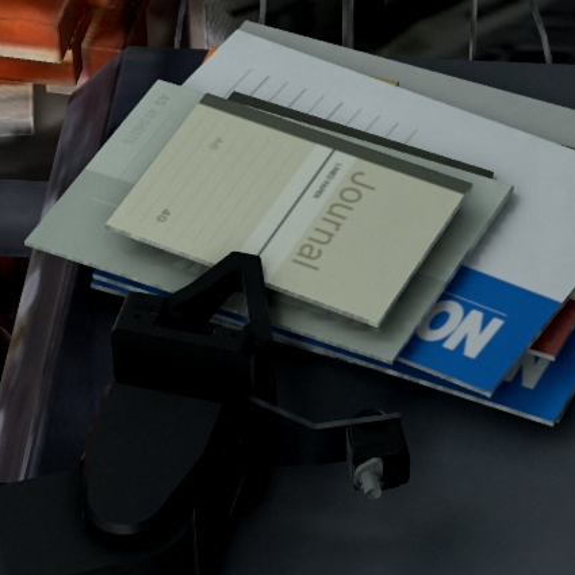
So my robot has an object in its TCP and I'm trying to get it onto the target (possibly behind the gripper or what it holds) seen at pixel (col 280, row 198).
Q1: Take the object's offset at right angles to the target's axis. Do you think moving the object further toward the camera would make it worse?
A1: Yes
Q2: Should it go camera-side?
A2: No.
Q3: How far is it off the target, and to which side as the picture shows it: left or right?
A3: 5 mm to the right
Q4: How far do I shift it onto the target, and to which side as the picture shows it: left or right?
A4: 5 mm to the left
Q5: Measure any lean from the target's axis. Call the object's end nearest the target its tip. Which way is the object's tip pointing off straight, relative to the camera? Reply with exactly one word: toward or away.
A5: away
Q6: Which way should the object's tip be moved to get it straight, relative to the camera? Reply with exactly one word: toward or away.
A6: toward
